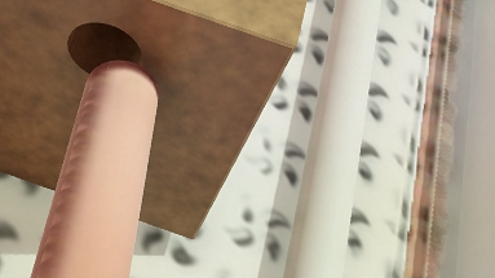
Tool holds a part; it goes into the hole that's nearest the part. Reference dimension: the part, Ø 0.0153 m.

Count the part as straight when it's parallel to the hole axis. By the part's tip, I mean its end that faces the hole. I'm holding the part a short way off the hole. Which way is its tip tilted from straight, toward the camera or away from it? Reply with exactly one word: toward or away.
away
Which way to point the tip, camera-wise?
Toward the camera.
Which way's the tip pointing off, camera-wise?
Away from the camera.
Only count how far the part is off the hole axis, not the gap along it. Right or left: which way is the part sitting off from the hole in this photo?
right
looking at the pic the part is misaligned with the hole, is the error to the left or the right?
to the right
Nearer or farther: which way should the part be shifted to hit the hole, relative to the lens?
Nearer
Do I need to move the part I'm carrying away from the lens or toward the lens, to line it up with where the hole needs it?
I need to move it toward the lens.
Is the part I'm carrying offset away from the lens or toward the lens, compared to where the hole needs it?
It's offset away from the lens.
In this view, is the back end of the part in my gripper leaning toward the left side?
No
